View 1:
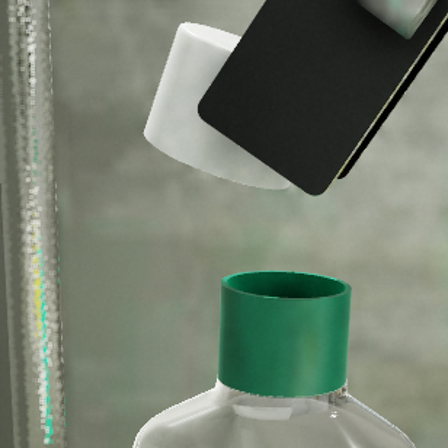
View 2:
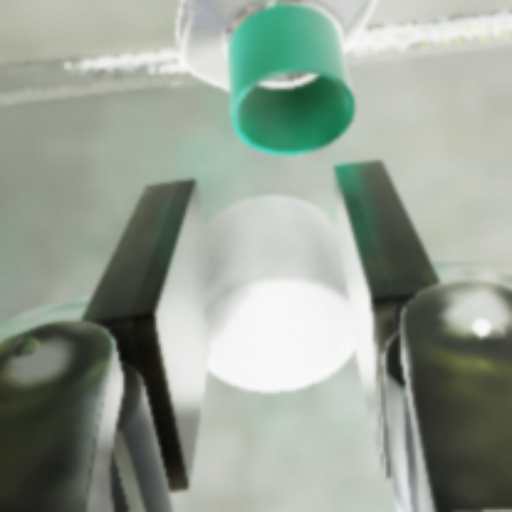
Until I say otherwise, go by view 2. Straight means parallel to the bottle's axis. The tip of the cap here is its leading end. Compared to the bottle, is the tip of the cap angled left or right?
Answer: Left.
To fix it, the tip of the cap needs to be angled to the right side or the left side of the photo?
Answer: It needs to be angled to the right side.
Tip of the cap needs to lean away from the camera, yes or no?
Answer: No
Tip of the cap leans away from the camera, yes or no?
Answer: Yes
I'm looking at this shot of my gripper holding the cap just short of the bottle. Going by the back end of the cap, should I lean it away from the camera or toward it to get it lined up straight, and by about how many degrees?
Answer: Away from the camera, 17°
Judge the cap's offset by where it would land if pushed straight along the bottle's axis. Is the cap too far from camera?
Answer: Yes
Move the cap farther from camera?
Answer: No
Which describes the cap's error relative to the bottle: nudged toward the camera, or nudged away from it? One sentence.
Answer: It's nudged away from the camera.
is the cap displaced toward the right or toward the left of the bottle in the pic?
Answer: toward the left
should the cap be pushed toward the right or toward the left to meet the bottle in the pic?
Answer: toward the right
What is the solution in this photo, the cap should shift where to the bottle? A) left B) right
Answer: B
